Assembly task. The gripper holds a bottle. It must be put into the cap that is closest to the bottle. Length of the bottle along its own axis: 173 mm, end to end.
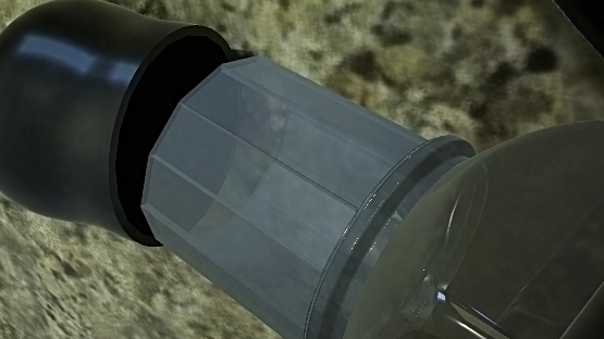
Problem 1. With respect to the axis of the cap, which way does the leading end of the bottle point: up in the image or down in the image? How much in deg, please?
up, 14°
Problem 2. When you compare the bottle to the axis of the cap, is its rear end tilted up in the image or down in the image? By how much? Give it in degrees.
down, 14°
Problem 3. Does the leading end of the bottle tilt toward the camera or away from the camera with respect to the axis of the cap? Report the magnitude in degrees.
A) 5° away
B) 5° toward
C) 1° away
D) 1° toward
A
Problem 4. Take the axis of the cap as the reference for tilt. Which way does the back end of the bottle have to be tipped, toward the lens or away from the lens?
Away from the lens
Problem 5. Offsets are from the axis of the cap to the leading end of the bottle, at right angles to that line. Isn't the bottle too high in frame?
No
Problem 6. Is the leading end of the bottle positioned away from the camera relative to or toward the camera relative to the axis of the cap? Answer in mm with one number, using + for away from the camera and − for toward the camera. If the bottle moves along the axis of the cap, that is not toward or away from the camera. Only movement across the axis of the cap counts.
-4
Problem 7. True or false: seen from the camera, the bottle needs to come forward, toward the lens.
False
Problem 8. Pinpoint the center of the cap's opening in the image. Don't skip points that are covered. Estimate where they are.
(183, 137)
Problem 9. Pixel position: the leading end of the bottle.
(222, 153)
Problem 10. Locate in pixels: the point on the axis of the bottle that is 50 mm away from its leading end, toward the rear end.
(451, 297)
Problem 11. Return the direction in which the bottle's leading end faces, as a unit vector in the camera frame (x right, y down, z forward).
[-0.72, -0.42, 0.55]
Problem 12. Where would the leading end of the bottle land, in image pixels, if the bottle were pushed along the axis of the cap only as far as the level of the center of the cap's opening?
(172, 139)
